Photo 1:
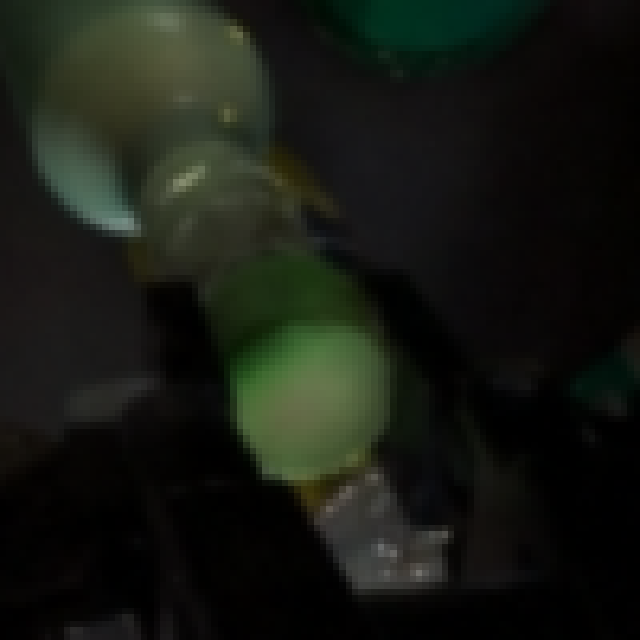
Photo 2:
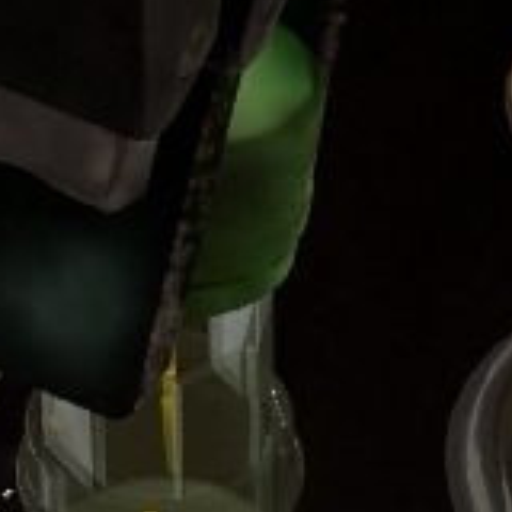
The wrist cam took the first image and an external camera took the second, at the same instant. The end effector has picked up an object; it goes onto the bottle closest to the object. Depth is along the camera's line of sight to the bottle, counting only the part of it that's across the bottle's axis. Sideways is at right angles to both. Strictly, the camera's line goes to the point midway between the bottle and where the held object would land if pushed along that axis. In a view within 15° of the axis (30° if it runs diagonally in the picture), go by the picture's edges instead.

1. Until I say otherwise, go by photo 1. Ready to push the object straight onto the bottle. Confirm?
Not yet. Swing the object's back end 3 degrees to the right and 9 degrees further from the camera, pivoting on its leading end. Then slide it straight on.

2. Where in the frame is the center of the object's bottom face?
(279, 336)

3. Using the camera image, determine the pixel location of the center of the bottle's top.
(262, 301)

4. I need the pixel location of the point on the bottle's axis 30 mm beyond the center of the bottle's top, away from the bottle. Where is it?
(335, 425)

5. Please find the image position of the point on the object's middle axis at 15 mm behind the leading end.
(302, 389)

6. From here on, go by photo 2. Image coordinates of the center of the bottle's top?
(155, 309)

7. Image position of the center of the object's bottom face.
(150, 231)

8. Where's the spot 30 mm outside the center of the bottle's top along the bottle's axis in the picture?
(148, 37)

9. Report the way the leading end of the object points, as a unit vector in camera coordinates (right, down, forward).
[-0.12, 0.78, 0.62]

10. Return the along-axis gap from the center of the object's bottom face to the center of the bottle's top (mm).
8.5 mm

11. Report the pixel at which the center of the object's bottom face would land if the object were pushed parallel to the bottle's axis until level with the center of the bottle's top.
(152, 305)

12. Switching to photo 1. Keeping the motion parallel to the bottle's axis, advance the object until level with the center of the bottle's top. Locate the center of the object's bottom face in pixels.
(260, 304)
